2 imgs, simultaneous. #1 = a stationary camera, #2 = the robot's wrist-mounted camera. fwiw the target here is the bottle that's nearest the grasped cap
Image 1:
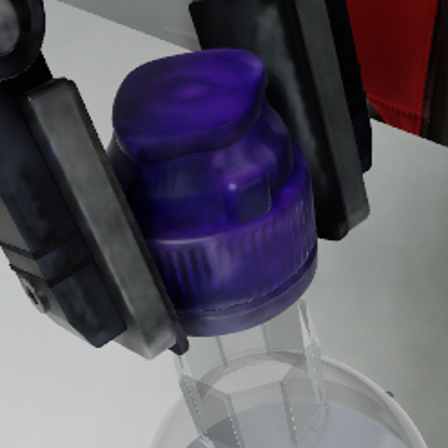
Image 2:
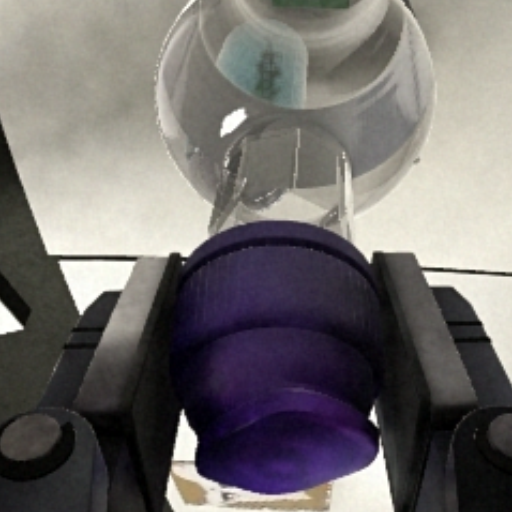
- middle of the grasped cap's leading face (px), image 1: [216, 267]
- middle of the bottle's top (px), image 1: [242, 338]
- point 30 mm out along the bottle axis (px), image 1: [205, 194]
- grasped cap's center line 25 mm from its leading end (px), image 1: [186, 116]
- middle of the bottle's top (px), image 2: [282, 246]
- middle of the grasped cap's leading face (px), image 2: [277, 298]
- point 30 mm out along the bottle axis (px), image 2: [270, 387]
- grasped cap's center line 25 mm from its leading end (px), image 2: [278, 439]
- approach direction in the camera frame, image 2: [0.04, -0.78, 0.62]
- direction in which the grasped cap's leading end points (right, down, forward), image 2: [-0.03, -0.78, 0.63]
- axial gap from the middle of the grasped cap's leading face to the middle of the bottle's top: 14.9 mm
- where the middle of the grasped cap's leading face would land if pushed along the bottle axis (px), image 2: [282, 235]
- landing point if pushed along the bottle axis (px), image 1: [233, 331]

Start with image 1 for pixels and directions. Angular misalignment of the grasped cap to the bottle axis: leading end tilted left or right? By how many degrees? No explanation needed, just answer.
left, 3°

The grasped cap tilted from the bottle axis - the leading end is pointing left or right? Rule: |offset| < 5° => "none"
none

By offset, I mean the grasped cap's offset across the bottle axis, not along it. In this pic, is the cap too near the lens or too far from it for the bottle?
Too far

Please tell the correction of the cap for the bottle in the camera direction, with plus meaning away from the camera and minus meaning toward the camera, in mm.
-2.3 mm

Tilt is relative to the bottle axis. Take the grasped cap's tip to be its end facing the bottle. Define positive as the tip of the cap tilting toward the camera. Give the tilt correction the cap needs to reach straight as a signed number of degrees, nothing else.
-2

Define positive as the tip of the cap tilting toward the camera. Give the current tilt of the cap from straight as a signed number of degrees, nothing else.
2

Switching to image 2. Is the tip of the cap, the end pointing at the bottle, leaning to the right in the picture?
No

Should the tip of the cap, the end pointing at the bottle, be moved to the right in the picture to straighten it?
Yes
